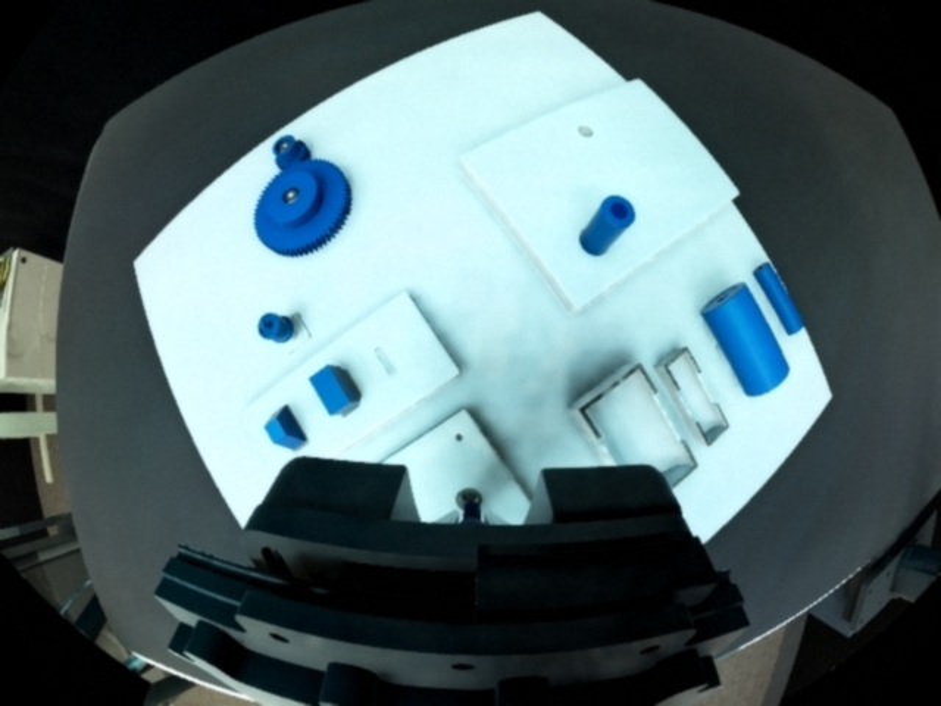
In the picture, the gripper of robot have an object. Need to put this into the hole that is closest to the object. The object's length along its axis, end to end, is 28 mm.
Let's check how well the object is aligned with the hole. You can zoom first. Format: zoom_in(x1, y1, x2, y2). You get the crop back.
zoom_in(400, 440, 550, 590)
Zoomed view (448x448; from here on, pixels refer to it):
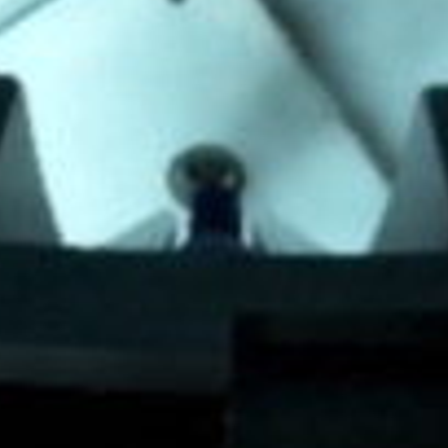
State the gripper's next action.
Swing the object's rear end 9 deg to the near side, pivoting on its leading end. Move the object 1.7 mm left and 3.8 mm to the near side. Then guide it straight in.
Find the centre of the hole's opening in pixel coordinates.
(206, 179)
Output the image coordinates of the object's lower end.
(215, 204)
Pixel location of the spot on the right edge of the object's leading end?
(241, 205)
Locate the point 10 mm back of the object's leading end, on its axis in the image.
(214, 233)
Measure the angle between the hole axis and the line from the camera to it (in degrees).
18 deg
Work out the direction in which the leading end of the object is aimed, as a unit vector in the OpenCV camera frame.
[0.02, -0.06, 1.00]
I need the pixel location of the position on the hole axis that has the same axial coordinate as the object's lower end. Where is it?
(205, 183)
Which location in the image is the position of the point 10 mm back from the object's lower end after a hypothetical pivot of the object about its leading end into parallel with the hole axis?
(215, 225)
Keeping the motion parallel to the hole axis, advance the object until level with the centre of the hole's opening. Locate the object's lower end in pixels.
(215, 201)
